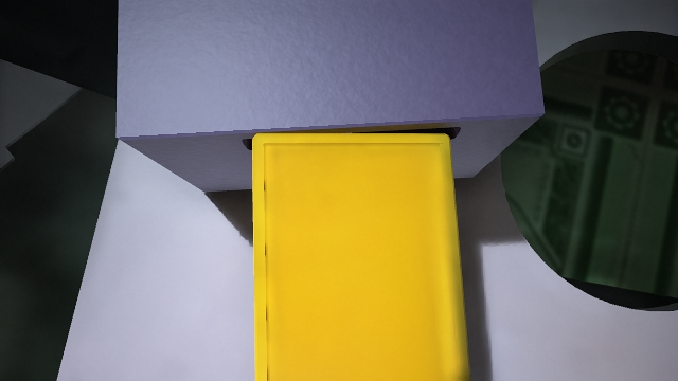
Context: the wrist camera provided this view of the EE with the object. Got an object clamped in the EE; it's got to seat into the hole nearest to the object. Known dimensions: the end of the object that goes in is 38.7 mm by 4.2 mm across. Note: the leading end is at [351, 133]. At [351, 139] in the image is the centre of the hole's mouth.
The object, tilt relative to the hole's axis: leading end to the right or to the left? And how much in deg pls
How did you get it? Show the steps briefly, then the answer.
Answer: Leading end at [351, 133]
30 mm back along its center line: [358, 289]
If it were straight, that would be at [360, 289]
The difference has a component of 1.8 px to the left
At about 5.38 px/mm, that's 1.8 / 5.38 = 0.3 mm
Its back end leans asin(0.3 / 30) = 1° that way, so its leading end points to the right
Answer: 1° right
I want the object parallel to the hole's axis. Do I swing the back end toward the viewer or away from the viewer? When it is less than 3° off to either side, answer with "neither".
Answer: neither
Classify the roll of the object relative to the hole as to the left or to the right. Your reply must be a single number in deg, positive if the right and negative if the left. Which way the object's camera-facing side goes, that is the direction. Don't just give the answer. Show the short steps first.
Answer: Across its leading end, its midline runs from [252, 135] to [447, 132]
Matched to the hole, that would run from [253, 138] to [450, 129]
So it's rolled about 6° to the right
Answer: 6
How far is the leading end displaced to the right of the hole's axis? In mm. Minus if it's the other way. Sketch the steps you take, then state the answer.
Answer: Leading end at [351, 133], hole at [351, 139]
Gap along the axis ≈ 0.3 mm
Pushed straight in, it lands at [351, 132]
Its miss has a component of 0.8 px to the right
Scale that way ≈ 5.0 px/mm
Offset = 0.8 / 5.0 = 0.2 mm
Answer: 0.2
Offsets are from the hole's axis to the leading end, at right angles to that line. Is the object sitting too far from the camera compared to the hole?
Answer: No
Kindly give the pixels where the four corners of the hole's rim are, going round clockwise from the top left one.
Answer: [239, 139], [463, 126], [454, 139], [248, 150]
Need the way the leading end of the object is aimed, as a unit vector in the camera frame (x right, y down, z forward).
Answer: [-0.04, -0.98, 0.18]
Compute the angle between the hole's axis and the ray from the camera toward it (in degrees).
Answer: 75
